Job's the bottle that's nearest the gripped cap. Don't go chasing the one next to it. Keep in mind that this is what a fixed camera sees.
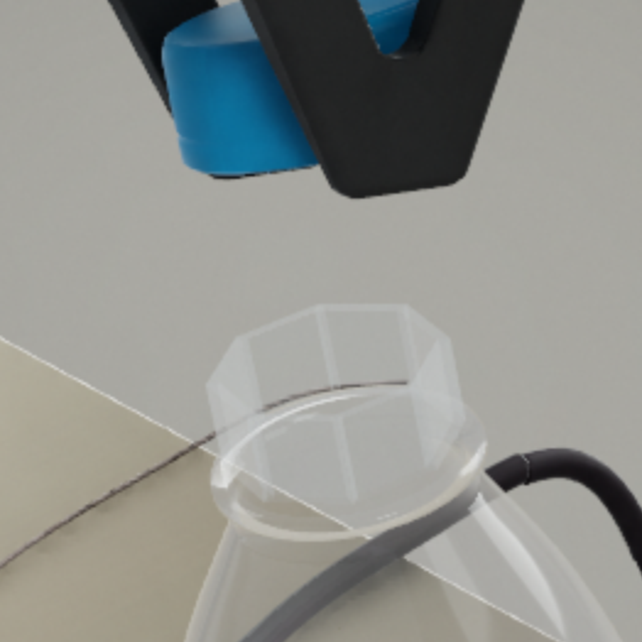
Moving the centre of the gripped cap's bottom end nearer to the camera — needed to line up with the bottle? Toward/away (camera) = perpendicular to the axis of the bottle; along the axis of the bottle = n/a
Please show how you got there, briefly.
Bottom at (329, 133), bottle at (327, 361)
Gap along the axis ≈ 23.4 mm
Pushed straight on, it lands at (366, 318)
Its miss has a component of 34.2 px further from the camera
Scale that way ≈ 4.3 px/mm
Offset = 34.2 / 4.3 = 8.0 mm
Answer: Yes
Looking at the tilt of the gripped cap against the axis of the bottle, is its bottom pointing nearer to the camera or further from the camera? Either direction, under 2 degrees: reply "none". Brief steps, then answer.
If it were straight, the gripped cap would be seen about 64° from end-on
It's seen about 79° from end-on
Its top leans 79 - 64 = 15° further from the camera, so its bottom points nearer to the camera
Answer: Nearer
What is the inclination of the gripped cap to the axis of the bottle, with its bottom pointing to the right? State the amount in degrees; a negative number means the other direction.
0
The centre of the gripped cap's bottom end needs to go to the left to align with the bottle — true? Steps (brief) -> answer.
Bottom at (329, 133), bottle at (327, 361)
Gap along the axis ≈ 23.4 mm
Pushed straight on, it lands at (366, 318)
Its miss has a component of 46.8 px to the right
Scale that way ≈ 9.06 px/mm
Offset = 46.8 / 9.06 = 5.2 mm
Answer: Yes
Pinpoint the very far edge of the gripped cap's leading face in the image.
(323, 106)
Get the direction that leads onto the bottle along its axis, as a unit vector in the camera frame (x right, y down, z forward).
[0.19, 0.86, 0.48]
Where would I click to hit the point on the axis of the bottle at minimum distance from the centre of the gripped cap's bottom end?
(289, 175)
